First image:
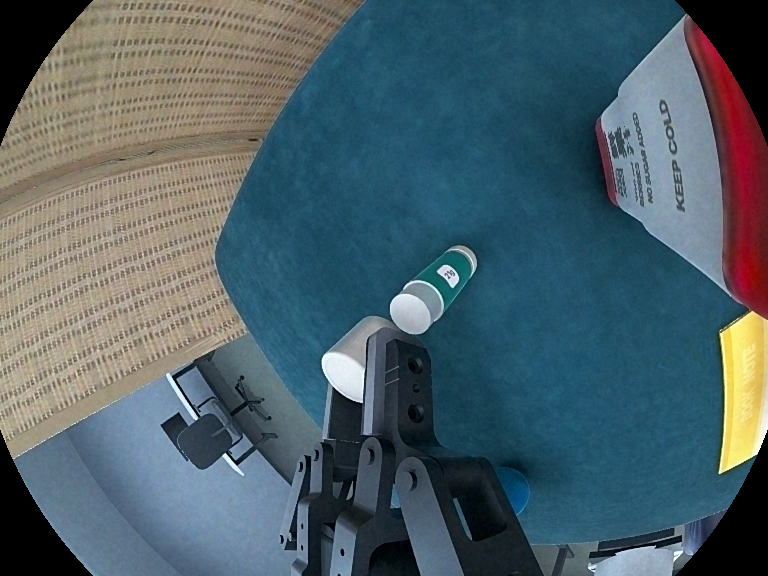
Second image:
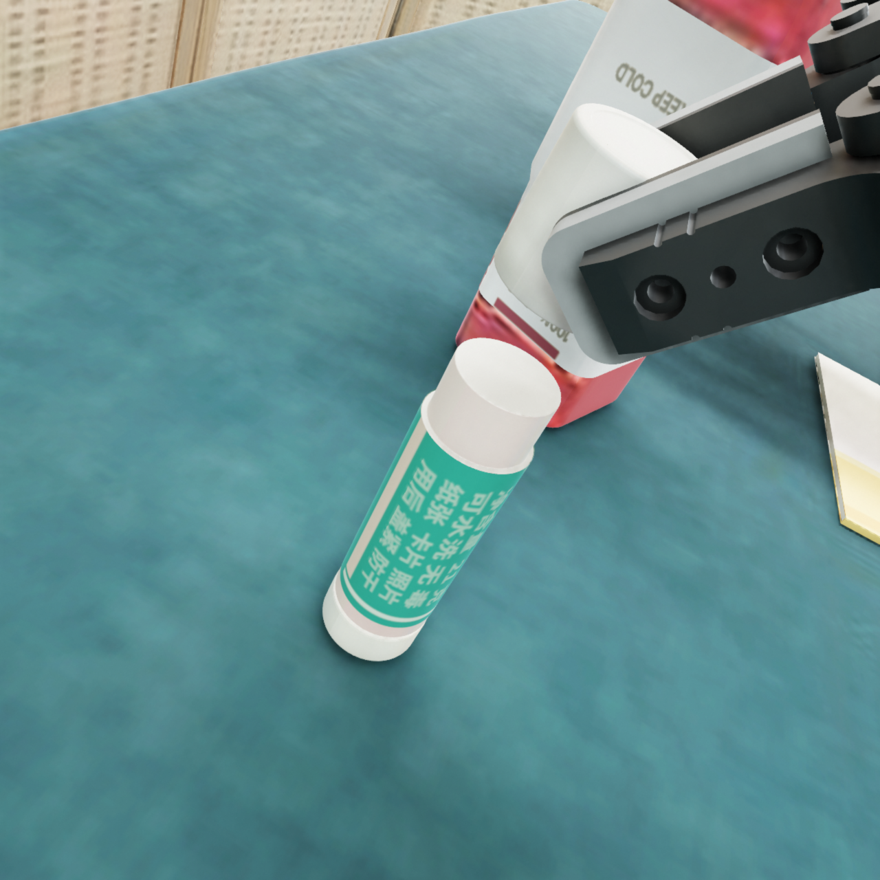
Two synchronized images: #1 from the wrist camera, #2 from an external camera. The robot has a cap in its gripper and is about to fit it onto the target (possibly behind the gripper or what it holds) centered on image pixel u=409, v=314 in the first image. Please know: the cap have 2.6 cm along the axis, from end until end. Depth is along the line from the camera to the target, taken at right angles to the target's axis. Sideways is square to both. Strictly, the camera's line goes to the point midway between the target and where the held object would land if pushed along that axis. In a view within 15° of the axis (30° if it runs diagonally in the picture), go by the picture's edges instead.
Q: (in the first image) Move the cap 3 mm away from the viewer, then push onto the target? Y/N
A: No. That move goes the wrong way. Tilt the cap's rear end 3° toward the top of the picture, pivoting on its leading end. Shift the cap 3 mm toward the viewer. Then slide it straight on.
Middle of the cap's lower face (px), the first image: (382, 340)
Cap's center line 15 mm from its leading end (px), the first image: (363, 362)
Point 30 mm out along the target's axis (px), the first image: (374, 348)
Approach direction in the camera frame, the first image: [0.53, -0.38, 0.76]
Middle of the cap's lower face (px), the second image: (560, 288)
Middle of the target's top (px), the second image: (509, 374)
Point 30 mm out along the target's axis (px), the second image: (586, 237)
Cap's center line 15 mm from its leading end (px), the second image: (610, 212)
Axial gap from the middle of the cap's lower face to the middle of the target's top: 21 mm
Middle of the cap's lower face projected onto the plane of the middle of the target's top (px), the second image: (506, 383)
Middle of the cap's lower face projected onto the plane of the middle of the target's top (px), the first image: (405, 317)

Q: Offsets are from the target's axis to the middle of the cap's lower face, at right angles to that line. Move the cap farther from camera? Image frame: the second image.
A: Yes

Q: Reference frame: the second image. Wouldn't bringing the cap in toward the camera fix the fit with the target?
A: No
